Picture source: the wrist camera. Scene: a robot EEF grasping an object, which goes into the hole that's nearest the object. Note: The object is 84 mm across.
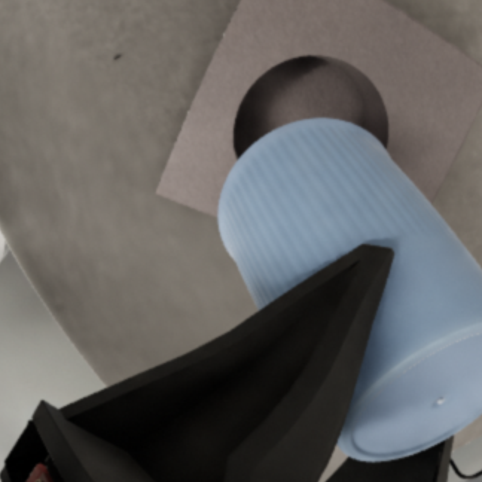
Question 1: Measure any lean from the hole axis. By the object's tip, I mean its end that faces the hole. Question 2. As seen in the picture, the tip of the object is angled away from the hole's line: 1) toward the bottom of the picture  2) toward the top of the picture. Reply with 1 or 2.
2
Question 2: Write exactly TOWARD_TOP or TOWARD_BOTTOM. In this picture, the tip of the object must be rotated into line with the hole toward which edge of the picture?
TOWARD_BOTTOM
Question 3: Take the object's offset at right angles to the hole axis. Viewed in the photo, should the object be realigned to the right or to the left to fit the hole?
Right
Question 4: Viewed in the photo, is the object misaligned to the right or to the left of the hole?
Left
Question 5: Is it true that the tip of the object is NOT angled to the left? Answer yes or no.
no
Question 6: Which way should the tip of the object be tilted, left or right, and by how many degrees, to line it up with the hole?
Right, 4.1 degrees
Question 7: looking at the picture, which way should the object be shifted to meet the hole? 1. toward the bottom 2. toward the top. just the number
2
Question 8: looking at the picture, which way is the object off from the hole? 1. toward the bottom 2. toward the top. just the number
1
